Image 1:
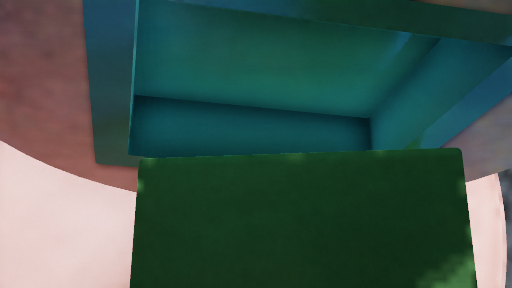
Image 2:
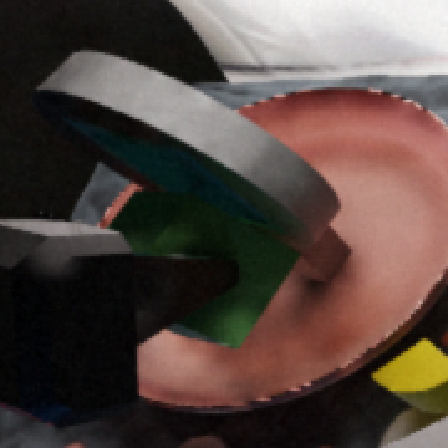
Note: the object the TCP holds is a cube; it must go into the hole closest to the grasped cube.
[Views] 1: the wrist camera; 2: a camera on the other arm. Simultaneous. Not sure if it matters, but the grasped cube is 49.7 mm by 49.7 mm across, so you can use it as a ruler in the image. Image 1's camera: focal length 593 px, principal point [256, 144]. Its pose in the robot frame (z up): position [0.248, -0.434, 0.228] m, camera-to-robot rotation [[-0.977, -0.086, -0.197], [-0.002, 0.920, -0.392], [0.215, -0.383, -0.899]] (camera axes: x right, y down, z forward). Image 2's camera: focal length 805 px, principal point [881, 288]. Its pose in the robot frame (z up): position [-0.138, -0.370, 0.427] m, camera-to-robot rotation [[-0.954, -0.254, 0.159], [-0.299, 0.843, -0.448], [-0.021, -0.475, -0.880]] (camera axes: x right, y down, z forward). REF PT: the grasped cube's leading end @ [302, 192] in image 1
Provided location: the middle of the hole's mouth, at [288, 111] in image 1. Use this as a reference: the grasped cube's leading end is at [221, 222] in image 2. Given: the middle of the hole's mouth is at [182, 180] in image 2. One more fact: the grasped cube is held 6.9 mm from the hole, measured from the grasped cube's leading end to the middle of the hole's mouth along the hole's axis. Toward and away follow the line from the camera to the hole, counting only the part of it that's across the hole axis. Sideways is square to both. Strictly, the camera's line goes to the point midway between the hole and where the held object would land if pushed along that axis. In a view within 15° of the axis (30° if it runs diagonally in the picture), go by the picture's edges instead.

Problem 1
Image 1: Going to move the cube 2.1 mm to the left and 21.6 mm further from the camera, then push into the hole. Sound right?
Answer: No. That move goes the wrong way. Tilt the cube's rear end 3.7 deg nearer to the camera, pivoting on its leading end. Roll it 19.5 deg clockwise, as seen from its rear end. Move the cube 2.1 mm to the left and 21.6 mm nearer to the camera. Then slide it straight in.
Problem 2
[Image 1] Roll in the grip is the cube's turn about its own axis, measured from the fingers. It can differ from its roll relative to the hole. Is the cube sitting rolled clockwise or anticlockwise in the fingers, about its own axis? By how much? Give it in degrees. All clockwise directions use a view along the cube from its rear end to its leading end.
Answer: anticlockwise, 9.9 deg
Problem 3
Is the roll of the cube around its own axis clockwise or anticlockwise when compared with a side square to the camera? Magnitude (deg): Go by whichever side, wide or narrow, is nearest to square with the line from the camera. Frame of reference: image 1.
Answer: anticlockwise, 2.5 deg
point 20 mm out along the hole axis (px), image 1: [291, 230]
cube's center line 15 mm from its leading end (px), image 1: [304, 271]
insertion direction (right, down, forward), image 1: [0.00, -0.92, 0.39]
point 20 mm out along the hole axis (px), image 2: [150, 216]
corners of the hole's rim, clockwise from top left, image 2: [85, 130], [184, 157], [270, 225], [180, 199]
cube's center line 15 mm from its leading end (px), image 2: [200, 250]
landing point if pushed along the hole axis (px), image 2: [231, 210]
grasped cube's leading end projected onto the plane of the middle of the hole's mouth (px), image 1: [301, 159]
